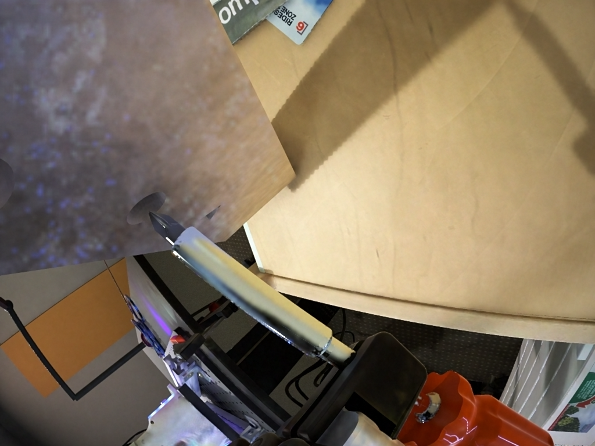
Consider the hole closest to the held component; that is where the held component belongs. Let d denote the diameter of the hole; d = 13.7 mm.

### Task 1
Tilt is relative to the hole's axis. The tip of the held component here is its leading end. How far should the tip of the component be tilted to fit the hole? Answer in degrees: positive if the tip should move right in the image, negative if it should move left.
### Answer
+12°
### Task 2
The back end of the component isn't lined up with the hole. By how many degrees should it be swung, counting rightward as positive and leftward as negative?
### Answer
-12°
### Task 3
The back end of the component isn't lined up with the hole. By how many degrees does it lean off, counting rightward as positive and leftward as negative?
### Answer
+12°
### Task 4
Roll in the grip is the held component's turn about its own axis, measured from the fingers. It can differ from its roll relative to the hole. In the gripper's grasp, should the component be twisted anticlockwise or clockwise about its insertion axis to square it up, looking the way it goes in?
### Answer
Anticlockwise
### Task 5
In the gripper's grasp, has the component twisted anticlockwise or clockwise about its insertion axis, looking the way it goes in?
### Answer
Clockwise
